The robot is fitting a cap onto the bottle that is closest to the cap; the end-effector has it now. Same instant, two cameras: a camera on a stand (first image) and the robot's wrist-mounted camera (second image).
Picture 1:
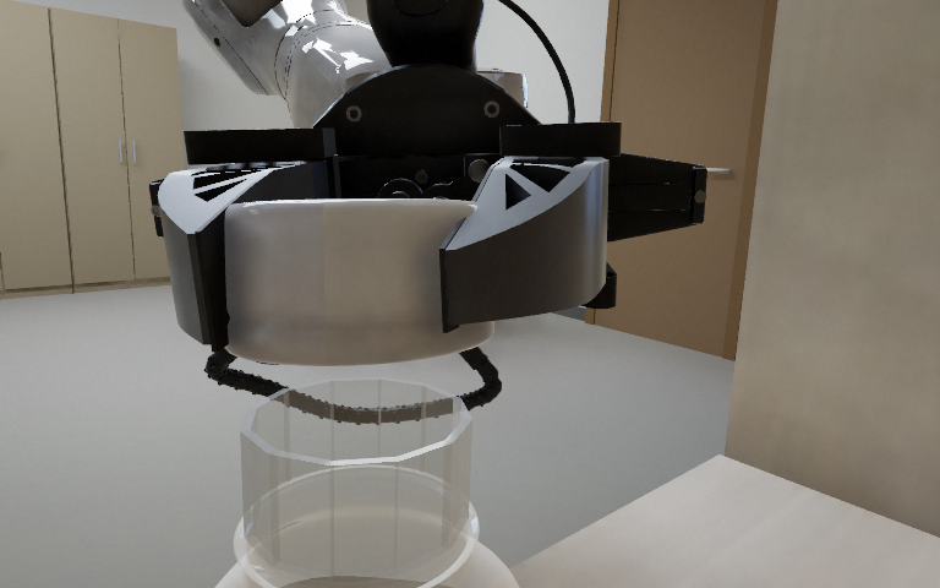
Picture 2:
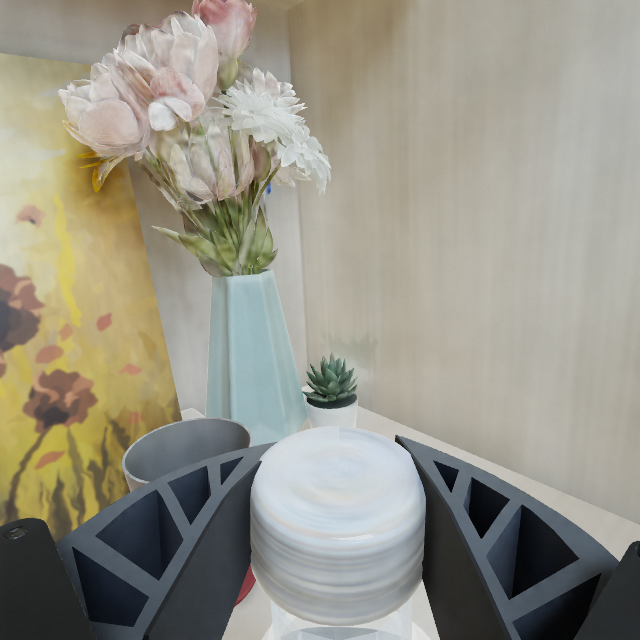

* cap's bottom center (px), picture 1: (363, 336)
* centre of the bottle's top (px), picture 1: (360, 413)
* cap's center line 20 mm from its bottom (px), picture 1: (358, 208)
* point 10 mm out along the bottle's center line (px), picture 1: (360, 351)
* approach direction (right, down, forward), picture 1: [-0.04, 0.98, 0.19]
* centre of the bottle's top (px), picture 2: (339, 578)
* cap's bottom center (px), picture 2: (337, 544)
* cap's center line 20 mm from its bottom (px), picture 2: (338, 473)
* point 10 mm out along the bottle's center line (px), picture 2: (337, 544)
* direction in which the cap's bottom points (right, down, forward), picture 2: [0.00, 0.94, 0.33]
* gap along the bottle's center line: 11.8 mm
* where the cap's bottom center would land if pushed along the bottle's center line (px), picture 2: (339, 585)
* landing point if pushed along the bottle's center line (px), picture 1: (362, 408)

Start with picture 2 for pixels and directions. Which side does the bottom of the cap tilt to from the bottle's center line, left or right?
left

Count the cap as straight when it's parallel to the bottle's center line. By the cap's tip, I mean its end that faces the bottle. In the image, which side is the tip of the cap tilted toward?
Left

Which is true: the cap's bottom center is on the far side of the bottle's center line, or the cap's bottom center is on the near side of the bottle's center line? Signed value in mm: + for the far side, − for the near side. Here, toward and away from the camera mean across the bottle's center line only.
-1.9

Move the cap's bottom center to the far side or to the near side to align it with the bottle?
far side

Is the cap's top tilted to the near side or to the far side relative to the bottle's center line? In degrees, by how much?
near side, 4.6°

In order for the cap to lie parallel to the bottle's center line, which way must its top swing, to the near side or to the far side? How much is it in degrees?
far side, 4.6°

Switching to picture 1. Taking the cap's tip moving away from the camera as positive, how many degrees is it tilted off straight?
-5.0°
